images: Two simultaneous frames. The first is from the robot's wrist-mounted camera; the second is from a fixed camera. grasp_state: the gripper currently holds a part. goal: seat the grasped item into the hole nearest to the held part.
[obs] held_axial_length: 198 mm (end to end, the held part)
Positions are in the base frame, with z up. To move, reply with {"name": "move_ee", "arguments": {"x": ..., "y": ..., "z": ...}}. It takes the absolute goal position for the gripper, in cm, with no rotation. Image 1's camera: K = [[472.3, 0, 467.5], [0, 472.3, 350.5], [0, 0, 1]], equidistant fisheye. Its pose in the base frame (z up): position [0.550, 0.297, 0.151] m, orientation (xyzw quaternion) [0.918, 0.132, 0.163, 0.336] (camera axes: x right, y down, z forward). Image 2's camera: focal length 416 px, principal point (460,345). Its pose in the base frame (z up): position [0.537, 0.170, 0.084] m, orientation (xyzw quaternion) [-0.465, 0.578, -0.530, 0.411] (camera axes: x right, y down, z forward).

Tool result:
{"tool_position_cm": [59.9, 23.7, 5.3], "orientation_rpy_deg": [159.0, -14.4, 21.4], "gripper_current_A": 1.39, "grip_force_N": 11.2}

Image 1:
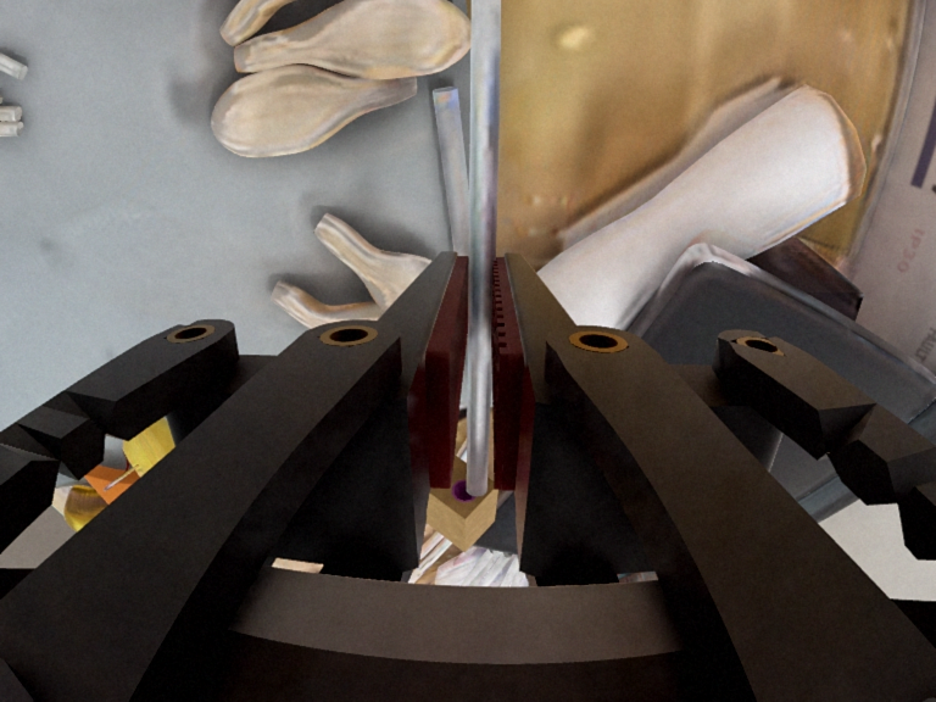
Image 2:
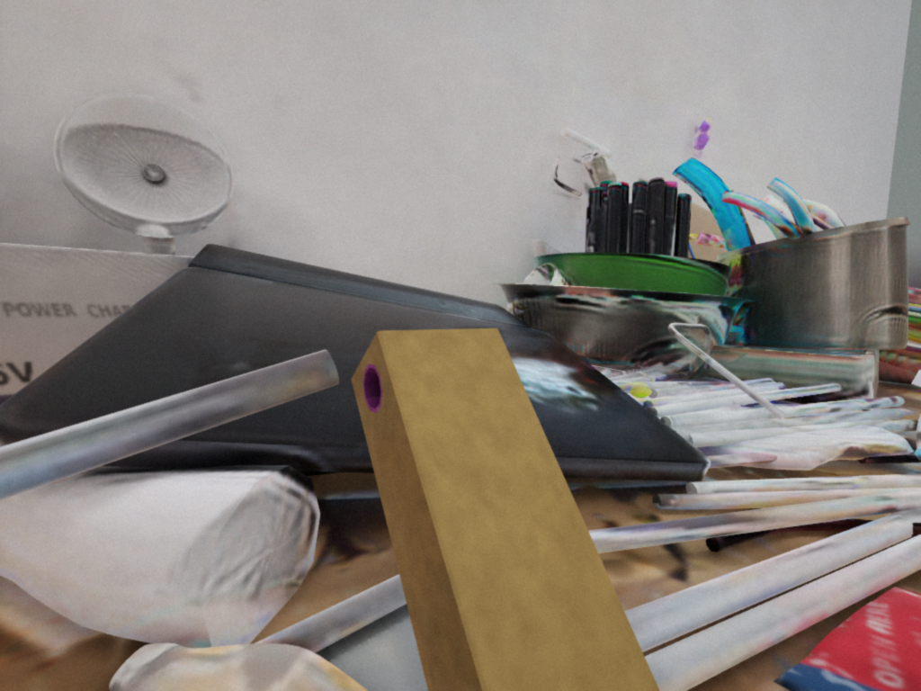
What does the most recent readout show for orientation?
[159.0, -14.4, 21.4]
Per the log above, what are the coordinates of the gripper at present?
[59.9, 23.7, 5.3]
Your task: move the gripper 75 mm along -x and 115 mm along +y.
{"name": "move_ee", "arguments": {"x": 52.4, "y": 35.2, "z": 5.3}}
